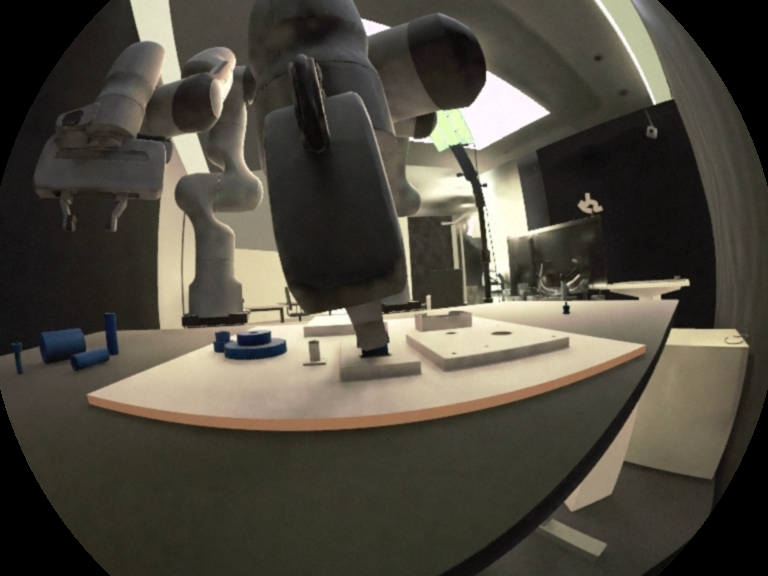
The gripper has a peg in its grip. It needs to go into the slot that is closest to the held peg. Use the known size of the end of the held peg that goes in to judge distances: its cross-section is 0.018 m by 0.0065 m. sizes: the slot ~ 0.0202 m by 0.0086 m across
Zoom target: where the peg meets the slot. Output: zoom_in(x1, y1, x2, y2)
zoom_in(320, 300, 420, 400)
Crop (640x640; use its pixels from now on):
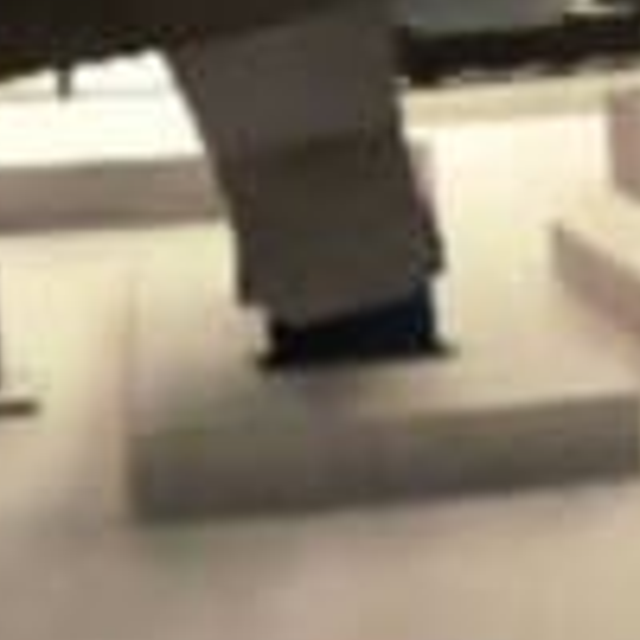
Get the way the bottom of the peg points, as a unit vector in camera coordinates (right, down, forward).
[0.08, 0.98, 0.18]
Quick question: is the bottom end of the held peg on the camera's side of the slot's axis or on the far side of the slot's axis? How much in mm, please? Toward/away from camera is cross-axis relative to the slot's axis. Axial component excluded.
Unclear from this view: probably between 11.0 mm to the camera's side and 2.0 mm to the far side. I'd look again from closer, or from another side.
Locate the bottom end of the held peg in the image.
[353, 344]
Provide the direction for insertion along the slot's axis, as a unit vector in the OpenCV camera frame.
[0.05, 1.00, -0.01]
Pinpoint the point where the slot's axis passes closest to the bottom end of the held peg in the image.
[353, 345]
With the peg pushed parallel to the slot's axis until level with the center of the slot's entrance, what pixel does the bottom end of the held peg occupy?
[354, 355]
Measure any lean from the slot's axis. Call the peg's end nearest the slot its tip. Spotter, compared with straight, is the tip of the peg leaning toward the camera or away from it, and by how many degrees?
Away from the camera, 11°
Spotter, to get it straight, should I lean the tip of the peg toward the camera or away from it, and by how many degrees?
Toward the camera, 11°
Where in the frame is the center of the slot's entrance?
[353, 356]
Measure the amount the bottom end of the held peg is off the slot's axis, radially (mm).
0.3 mm
